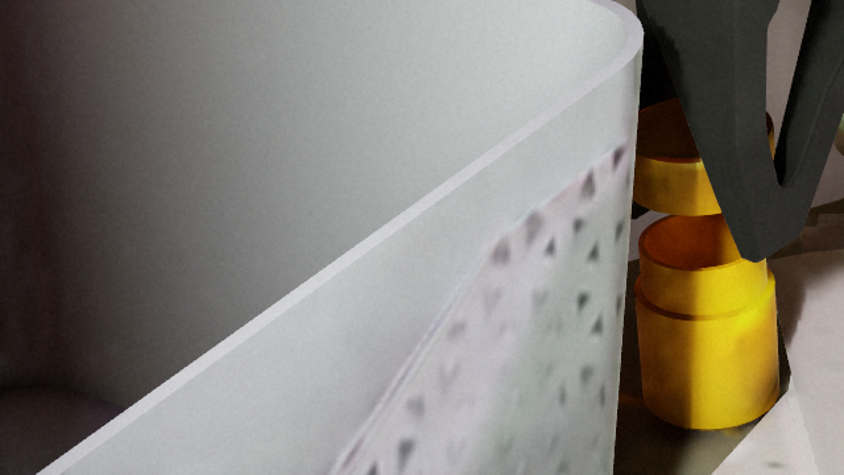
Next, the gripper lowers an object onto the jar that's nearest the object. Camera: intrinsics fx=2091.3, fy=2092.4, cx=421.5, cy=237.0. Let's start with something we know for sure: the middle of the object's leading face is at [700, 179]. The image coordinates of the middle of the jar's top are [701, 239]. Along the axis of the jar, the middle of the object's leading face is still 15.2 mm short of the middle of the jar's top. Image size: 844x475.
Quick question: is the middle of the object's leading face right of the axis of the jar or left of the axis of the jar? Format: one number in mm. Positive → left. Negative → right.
-1

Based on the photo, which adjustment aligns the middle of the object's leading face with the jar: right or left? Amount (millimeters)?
1 mm left

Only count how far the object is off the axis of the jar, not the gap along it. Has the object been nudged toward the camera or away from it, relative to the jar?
Toward it

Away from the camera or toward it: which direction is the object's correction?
Away from the camera.

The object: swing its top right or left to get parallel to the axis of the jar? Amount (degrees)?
1° right
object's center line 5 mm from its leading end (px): [698, 155]
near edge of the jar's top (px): [703, 271]
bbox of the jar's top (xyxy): [638, 209, 764, 271]
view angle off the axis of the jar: 61°
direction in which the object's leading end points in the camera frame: [0.13, 0.87, 0.48]
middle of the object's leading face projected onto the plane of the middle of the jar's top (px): [704, 248]
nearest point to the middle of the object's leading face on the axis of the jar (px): [696, 170]
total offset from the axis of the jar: 4 mm
